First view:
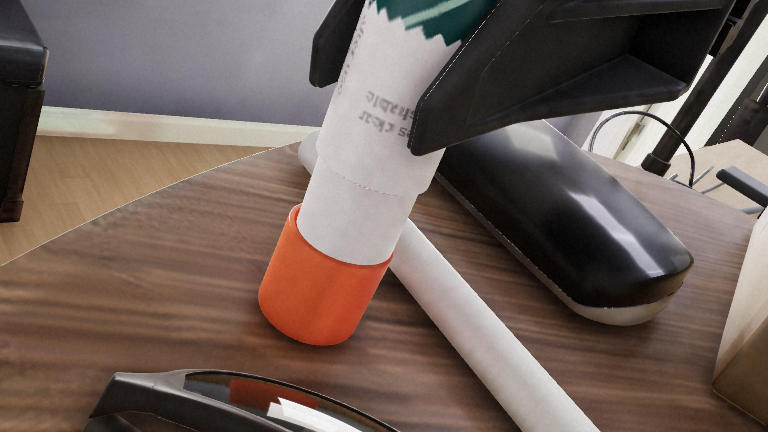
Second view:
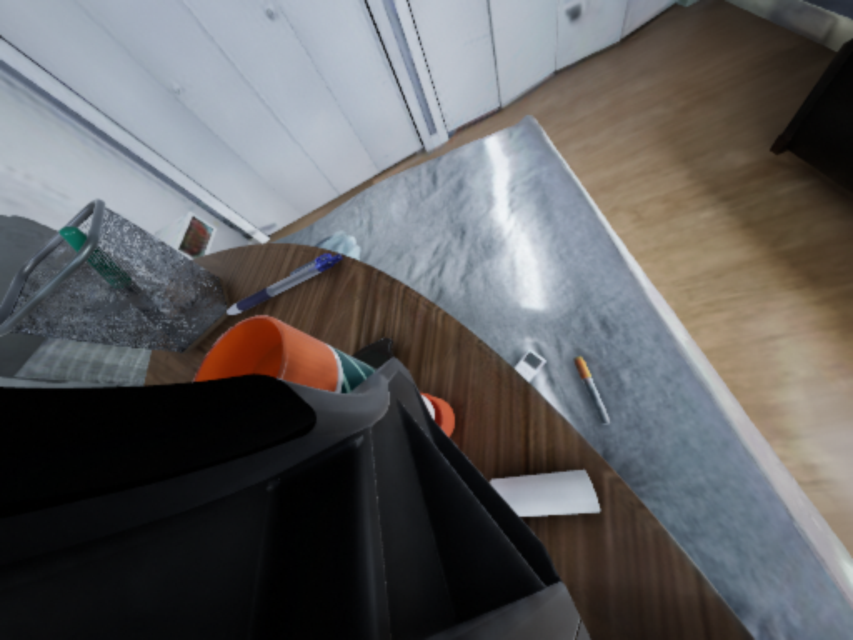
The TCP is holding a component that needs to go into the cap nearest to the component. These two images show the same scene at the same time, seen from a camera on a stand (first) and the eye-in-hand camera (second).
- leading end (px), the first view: (345, 233)
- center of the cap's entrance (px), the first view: (342, 233)
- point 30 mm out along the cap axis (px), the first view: (392, 123)
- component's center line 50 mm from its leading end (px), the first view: (425, 32)
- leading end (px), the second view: (413, 416)
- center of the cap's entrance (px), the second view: (419, 418)
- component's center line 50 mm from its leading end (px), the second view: (361, 403)
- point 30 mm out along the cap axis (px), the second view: (392, 415)
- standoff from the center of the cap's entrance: 2 mm
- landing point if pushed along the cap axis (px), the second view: (414, 416)
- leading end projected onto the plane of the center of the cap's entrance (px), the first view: (342, 239)

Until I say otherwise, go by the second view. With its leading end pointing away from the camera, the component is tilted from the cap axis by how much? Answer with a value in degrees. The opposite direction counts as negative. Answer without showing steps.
1.0

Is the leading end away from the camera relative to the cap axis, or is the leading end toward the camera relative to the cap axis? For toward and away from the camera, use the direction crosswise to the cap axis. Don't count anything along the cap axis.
away

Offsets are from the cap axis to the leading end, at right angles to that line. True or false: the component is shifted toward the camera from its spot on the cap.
False
